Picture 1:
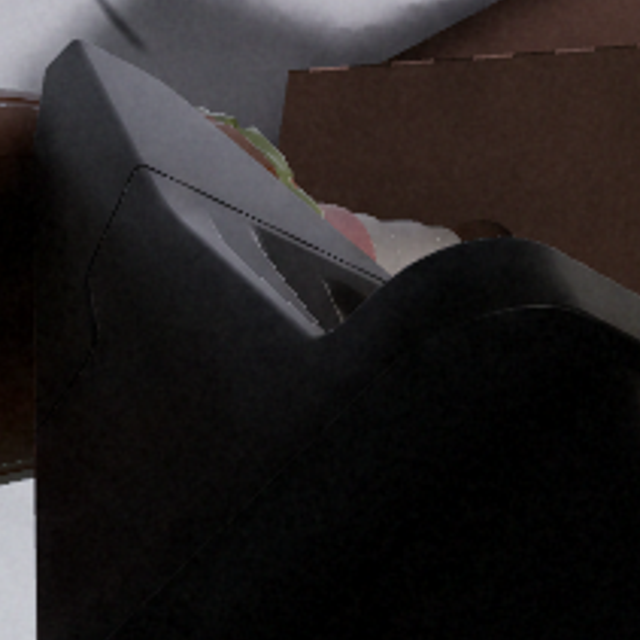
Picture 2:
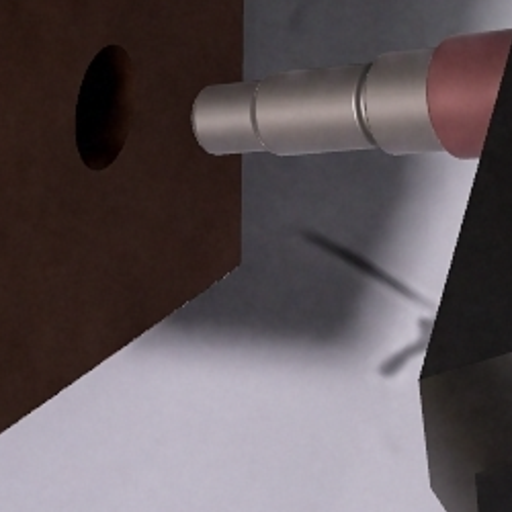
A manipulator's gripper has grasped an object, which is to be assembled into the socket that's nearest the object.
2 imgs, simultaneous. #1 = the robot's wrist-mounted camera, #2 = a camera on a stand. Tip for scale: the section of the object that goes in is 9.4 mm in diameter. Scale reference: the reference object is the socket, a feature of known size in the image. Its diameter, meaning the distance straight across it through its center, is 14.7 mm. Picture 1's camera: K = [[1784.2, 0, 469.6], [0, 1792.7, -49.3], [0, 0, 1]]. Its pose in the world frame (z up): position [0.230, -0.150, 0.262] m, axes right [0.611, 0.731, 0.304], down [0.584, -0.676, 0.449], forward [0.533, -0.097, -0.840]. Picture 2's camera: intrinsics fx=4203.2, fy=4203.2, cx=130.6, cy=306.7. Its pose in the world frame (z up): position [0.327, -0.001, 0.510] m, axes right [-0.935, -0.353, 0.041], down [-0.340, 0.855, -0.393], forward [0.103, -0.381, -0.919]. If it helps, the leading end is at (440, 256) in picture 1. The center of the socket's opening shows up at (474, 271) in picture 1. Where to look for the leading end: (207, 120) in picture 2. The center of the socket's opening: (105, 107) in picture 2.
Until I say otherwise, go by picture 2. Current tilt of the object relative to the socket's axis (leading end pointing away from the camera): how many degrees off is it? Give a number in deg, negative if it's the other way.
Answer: +10
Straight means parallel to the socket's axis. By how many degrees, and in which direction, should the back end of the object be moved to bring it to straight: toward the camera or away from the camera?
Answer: 10°, away from the camera
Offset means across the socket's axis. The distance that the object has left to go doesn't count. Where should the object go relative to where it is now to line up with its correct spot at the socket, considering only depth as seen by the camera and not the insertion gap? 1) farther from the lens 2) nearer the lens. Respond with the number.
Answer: 1
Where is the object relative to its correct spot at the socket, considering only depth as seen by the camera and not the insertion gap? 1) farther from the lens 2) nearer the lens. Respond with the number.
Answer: 2
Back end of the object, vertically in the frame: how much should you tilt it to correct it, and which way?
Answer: 12°, down
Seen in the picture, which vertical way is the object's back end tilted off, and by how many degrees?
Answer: Up, 12°
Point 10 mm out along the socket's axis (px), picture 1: (440, 254)
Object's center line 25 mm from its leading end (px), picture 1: (355, 261)
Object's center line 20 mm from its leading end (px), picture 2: (356, 107)
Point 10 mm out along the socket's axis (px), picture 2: (183, 120)
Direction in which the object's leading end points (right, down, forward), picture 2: [-0.81, 0.05, 0.59]
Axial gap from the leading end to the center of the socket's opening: 0.0143 m
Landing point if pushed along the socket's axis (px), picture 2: (95, 101)
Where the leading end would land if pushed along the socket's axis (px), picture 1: (489, 281)
